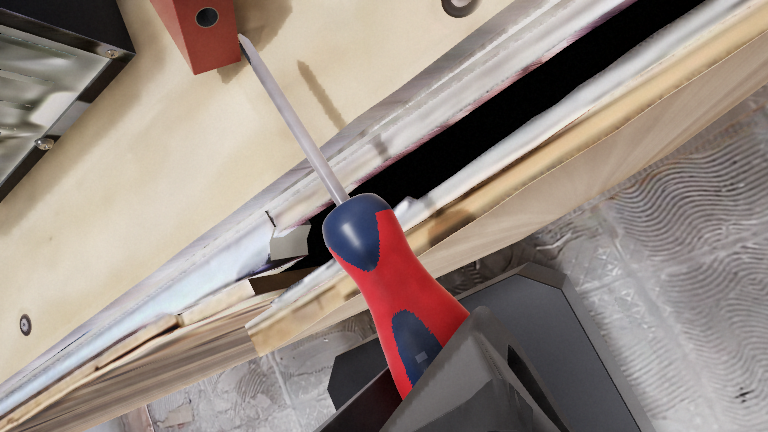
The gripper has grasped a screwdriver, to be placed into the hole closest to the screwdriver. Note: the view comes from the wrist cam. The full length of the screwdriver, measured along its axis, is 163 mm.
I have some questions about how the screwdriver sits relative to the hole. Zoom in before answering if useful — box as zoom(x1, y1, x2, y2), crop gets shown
zoom(160, 0, 290, 130)
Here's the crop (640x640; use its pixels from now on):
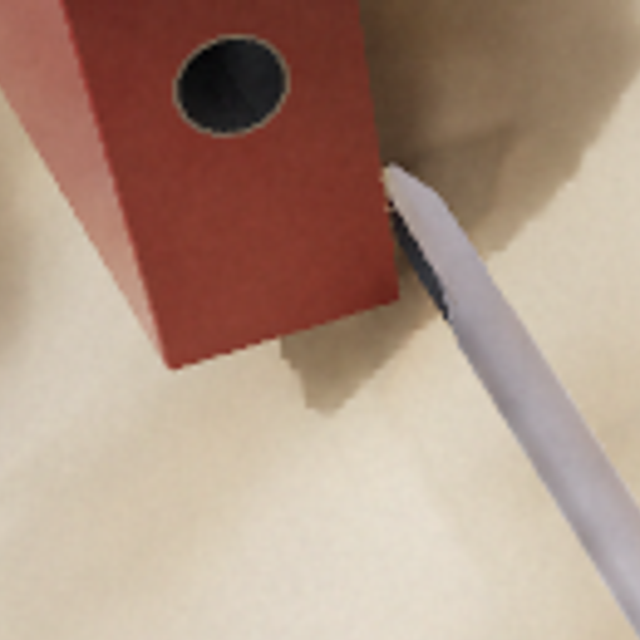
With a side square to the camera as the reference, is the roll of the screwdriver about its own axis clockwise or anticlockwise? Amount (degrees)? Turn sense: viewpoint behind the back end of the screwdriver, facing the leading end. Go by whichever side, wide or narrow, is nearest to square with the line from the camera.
Clockwise, 22°
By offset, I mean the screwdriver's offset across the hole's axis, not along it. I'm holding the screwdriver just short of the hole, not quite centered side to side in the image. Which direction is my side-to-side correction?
Leftward.
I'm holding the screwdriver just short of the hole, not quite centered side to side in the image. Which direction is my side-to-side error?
Rightward.
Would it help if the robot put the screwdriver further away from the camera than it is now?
Yes
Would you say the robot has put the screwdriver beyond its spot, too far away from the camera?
No
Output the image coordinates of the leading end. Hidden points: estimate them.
(387, 169)
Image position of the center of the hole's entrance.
(232, 86)
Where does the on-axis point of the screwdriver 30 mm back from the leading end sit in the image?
(590, 494)
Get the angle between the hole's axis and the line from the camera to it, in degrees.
44°
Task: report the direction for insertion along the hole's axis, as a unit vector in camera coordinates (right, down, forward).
[-0.54, -0.80, 0.25]
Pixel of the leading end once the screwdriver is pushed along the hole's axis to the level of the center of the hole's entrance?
(281, 6)
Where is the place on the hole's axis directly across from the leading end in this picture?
(335, 248)
